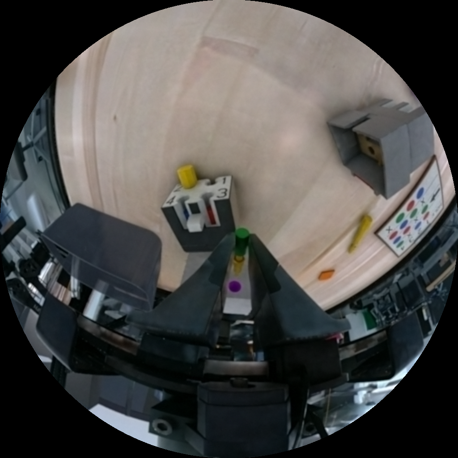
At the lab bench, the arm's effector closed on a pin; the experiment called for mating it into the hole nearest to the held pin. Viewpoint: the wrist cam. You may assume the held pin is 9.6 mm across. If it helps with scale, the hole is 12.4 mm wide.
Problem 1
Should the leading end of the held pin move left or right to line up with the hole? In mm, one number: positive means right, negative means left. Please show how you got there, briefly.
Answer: Leading end at x=236, y=276, hole at x=234, y=286
Gap along the axis ≈ 25.8 mm
Pushed straight in, it lands at x=233, y=287
Its miss has a component of 0.9 px left
Scale that way ≈ 0.95 px/mm
Offset = 0.9 / 0.95 = 0.9 mm
Answer: +0.9

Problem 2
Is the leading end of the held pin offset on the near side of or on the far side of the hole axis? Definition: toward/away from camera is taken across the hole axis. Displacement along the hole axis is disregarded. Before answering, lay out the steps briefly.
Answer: Leading end at x=236, y=276, hole at x=234, y=286
Gap along the axis ≈ 25.8 mm
Pushed straight in, it lands at x=233, y=287
Its miss has a component of 1.7 px to the near side
Scale that way ≈ 0.85 px/mm
Offset = 1.7 / 0.85 = 2.0 mm
Answer: Near side

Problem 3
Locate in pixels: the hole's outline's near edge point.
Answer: x=233, y=291

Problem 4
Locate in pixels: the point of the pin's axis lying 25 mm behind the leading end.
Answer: x=238, y=260

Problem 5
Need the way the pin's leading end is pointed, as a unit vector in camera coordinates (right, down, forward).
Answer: [-0.03, 0.73, 0.68]
